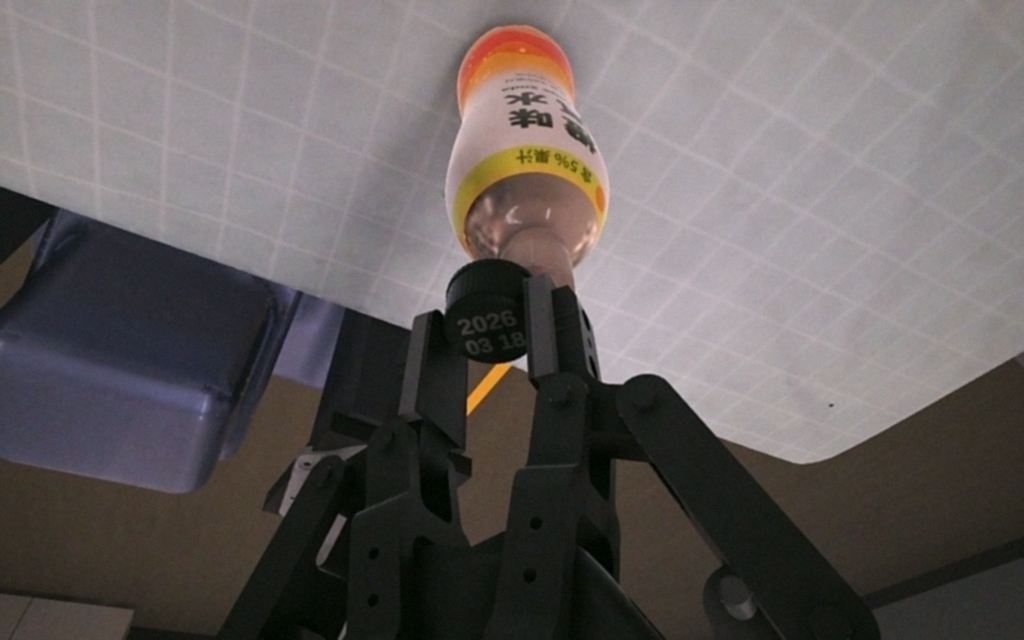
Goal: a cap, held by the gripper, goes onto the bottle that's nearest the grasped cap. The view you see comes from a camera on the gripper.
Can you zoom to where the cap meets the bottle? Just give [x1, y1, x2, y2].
[400, 130, 640, 370]
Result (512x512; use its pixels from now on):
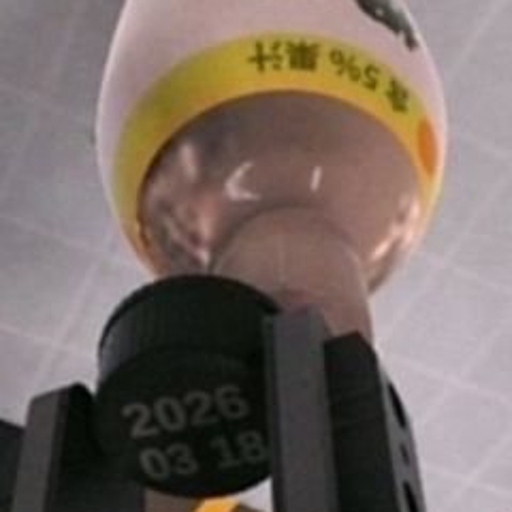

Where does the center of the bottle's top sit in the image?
[293, 351]

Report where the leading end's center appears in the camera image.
[202, 357]

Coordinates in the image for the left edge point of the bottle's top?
[213, 356]

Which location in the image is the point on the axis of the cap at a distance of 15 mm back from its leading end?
[194, 424]

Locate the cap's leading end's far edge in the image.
[209, 433]

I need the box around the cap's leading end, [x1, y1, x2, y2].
[99, 272, 304, 433]

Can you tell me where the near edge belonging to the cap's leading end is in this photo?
[194, 271]

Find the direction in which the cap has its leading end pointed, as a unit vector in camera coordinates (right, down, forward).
[0.04, -0.65, 0.75]

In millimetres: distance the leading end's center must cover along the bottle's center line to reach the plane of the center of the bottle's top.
5.7 mm

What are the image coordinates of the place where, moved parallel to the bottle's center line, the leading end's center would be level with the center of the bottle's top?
[201, 332]

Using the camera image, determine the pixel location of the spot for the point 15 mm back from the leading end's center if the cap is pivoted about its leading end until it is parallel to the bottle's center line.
[203, 429]

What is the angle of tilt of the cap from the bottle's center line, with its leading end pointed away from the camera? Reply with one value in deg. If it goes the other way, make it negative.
4

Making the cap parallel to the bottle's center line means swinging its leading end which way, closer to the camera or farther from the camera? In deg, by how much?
Closer, 4°

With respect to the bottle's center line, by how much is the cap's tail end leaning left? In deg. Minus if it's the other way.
4

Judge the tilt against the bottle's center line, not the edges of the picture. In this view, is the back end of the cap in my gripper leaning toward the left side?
Yes

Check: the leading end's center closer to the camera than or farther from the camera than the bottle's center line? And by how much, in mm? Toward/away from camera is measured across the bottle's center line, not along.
Closer, 5.0 mm

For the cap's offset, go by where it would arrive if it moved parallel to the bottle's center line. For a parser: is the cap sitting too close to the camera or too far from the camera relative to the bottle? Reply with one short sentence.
It is too close to the camera.

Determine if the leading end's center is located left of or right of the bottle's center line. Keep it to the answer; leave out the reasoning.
Left

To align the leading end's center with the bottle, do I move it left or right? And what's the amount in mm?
Right, 14.0 mm
